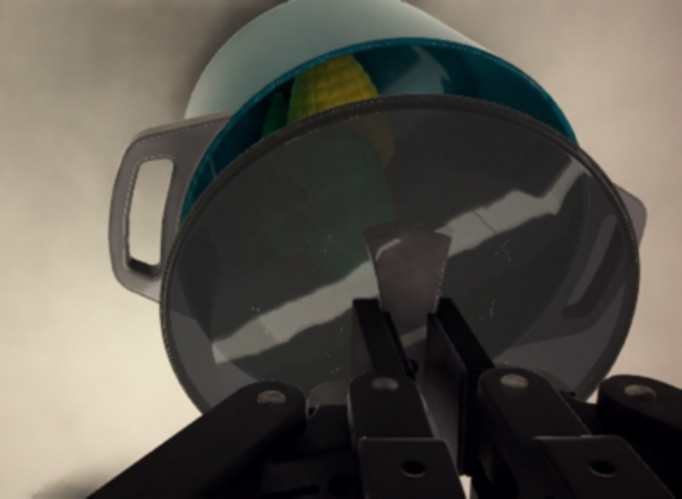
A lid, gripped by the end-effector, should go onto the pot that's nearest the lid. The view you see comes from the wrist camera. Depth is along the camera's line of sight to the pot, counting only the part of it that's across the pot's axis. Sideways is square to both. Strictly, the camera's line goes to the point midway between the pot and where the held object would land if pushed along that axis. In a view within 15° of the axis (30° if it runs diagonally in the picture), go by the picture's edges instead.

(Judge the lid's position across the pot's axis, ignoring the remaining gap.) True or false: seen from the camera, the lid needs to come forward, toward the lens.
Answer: True

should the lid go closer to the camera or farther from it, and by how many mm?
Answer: closer to the camera, 1.0 mm

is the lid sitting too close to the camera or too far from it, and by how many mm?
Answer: too far from the camera, 1.0 mm

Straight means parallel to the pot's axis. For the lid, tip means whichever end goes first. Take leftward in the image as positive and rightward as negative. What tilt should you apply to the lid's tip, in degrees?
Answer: 6°

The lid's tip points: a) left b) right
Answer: b

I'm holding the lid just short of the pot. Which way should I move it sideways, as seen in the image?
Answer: Right.

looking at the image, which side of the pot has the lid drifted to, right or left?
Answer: left

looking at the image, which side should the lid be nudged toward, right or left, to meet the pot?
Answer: right
